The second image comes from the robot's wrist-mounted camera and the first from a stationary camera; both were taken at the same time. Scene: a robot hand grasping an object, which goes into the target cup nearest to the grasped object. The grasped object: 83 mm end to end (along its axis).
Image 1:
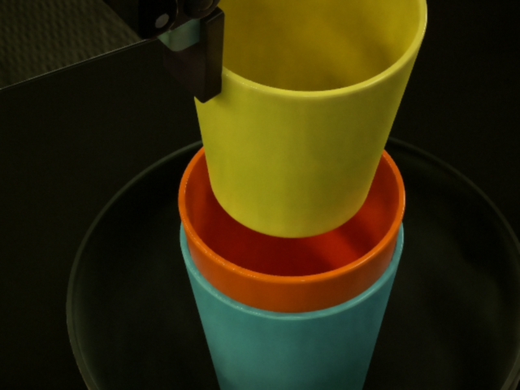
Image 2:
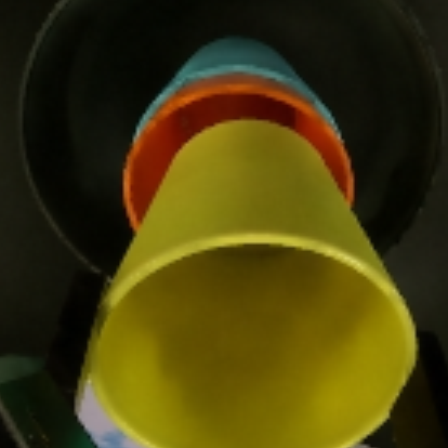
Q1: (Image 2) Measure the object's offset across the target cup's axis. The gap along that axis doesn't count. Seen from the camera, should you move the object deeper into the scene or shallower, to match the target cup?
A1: Deeper
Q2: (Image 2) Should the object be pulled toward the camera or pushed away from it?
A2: pushed
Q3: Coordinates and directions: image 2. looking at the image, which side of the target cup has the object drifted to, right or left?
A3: right
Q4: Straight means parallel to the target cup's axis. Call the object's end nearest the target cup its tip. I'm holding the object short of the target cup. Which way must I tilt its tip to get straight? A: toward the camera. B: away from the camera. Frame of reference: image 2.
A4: B
